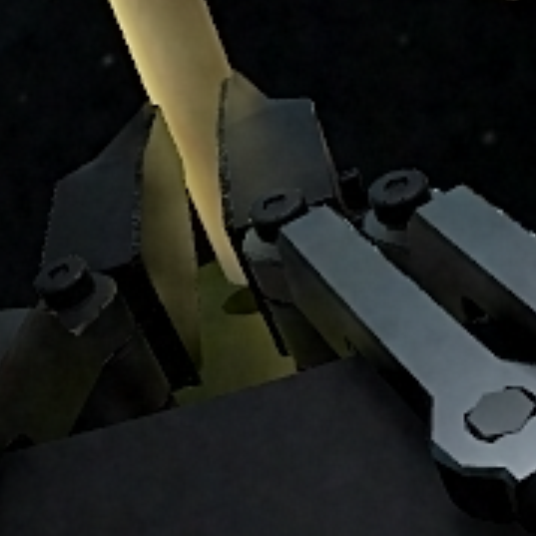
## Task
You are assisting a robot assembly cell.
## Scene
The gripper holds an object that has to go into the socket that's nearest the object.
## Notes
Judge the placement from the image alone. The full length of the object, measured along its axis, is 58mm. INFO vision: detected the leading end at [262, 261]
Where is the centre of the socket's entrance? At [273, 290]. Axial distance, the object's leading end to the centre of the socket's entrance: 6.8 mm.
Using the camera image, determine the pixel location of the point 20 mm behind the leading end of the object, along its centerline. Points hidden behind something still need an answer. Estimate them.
[221, 162]
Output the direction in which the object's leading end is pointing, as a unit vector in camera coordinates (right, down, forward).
[0.31, 0.89, 0.33]
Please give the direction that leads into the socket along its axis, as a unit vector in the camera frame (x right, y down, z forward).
[0.33, 0.94, 0.11]
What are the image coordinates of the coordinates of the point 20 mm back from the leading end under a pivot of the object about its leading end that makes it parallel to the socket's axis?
[222, 154]
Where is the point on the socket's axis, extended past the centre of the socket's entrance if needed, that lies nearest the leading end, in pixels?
[260, 256]
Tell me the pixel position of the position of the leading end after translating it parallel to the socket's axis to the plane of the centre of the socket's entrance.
[275, 295]
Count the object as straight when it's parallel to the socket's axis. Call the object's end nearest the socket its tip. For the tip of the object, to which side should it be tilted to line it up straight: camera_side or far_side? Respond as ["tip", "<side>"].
["tip", "camera_side"]
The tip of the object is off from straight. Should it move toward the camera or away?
toward
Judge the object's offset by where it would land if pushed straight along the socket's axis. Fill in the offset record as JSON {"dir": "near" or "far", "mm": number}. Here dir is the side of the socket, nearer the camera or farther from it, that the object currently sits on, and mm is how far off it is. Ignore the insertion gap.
{"dir": "near", "mm": 3.3}
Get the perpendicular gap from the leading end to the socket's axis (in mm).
3.3
